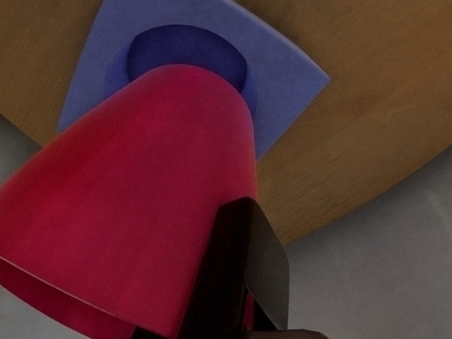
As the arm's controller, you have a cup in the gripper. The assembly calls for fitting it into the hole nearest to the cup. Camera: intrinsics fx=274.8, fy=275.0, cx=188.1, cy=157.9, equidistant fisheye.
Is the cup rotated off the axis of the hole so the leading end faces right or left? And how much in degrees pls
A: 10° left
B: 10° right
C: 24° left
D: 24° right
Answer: B

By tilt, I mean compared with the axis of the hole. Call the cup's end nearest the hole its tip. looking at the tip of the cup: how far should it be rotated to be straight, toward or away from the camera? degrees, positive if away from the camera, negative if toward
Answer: +6°

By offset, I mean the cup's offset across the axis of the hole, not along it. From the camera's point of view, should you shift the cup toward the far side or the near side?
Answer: The near side

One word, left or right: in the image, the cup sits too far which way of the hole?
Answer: right

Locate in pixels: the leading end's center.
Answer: [185, 125]

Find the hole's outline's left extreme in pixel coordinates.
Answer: [102, 89]

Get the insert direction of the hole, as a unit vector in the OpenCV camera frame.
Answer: [0.07, -0.62, 0.78]

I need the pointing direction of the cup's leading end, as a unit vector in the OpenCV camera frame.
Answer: [0.26, -0.65, 0.71]

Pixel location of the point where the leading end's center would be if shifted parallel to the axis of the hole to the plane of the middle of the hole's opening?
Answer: [187, 118]

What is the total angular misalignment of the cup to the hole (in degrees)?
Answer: 12°
